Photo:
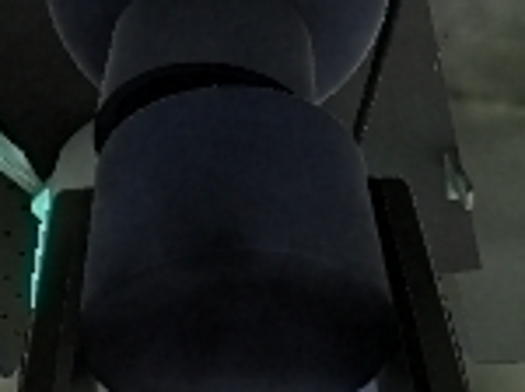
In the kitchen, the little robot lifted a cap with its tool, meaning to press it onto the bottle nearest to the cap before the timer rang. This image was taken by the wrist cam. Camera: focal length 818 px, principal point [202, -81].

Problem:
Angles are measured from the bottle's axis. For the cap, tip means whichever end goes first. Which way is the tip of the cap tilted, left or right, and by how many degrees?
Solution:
Left, 3 degrees
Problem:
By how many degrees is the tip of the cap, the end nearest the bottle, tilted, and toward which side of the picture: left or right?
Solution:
3° to the left
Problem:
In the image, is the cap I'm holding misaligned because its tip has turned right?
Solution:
No
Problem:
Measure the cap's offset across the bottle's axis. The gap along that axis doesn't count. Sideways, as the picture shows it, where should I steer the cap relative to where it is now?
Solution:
Further left
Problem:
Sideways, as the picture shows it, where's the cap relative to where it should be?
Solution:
Too far right
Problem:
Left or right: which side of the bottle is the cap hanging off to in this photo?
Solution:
right
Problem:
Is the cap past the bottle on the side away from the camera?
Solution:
Yes
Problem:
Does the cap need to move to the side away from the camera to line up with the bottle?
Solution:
No
